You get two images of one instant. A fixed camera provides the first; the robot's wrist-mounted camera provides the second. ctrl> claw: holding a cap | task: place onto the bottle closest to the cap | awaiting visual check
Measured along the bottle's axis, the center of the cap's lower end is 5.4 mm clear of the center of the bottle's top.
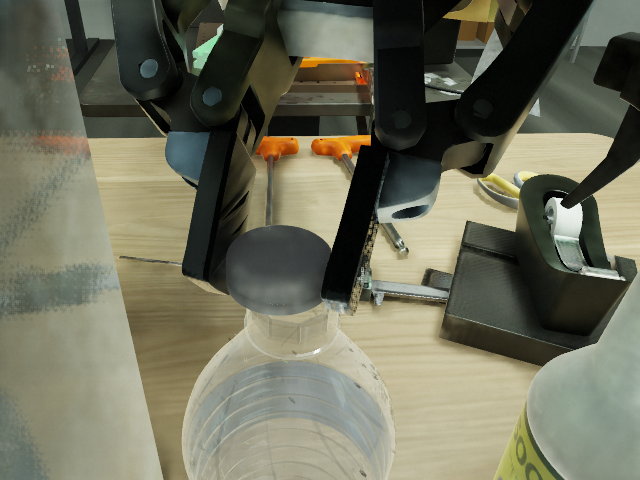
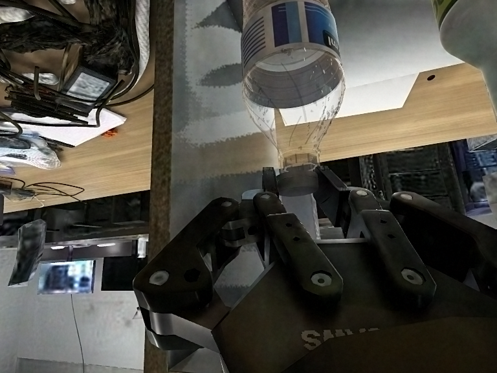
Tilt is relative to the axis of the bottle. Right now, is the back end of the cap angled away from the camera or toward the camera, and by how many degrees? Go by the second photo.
Toward the camera, 2 degrees

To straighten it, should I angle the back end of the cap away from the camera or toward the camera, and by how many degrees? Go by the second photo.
Away from the camera, 2 degrees

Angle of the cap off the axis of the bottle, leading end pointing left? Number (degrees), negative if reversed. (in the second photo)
0

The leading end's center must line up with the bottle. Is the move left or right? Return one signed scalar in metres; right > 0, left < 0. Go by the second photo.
0.003

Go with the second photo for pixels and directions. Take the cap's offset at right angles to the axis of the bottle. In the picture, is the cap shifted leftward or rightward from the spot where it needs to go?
It's shifted leftward.

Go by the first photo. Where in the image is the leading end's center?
(279,281)

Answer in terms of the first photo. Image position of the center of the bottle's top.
(293,298)

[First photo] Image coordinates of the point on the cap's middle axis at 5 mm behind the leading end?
(280,265)

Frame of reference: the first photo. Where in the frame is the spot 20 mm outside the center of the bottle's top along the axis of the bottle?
(294,234)

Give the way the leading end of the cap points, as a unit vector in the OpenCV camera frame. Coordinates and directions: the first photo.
[-0.06, 0.84, 0.55]

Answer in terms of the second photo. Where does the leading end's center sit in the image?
(295,177)

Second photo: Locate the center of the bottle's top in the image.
(300,168)

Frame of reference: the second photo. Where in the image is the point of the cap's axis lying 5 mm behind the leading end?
(296,184)

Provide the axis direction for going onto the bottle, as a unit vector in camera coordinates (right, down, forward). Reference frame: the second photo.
[-0.05, -0.97, 0.24]

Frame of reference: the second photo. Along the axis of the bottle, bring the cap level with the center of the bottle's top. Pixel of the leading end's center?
(294,168)

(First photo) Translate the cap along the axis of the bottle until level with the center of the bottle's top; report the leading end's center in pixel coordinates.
(279,298)

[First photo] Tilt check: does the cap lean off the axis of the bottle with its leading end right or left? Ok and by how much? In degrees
Left, 1°
